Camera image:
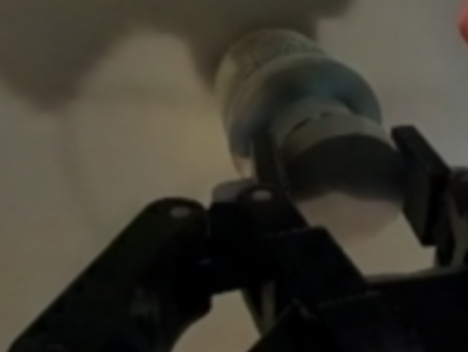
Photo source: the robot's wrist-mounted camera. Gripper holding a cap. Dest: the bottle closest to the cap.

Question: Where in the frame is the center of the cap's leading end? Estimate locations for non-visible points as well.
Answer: [335, 172]
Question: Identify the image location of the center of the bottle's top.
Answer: [326, 159]
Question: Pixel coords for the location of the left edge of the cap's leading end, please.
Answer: [271, 173]
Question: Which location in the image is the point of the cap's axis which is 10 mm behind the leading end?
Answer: [342, 190]
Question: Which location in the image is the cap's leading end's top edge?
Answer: [341, 113]
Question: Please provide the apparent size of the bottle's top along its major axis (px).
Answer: 100
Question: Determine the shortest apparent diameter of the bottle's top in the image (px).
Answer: 86
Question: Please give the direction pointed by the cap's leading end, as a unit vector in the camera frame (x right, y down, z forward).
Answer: [-0.03, -0.35, 0.94]
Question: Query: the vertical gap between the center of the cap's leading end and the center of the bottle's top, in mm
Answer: 7.2
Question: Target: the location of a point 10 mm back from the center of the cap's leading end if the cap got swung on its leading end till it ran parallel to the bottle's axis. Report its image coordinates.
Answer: [345, 186]
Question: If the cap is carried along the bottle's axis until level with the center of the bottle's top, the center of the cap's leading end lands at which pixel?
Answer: [329, 163]
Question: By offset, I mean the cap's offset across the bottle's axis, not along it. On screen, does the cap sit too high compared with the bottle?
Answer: No
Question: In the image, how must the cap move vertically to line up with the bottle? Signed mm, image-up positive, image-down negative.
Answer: +1.4 mm
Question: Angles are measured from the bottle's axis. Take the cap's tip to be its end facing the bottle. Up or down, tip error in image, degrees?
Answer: Up 7°
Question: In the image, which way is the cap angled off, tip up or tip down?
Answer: Tip up
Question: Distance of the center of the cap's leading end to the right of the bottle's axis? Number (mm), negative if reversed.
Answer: +1.1
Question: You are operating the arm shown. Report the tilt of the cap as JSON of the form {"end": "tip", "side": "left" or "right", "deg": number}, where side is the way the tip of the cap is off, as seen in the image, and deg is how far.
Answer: {"end": "tip", "side": "right", "deg": 5}
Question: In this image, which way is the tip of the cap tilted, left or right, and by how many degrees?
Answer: Right, 5 degrees
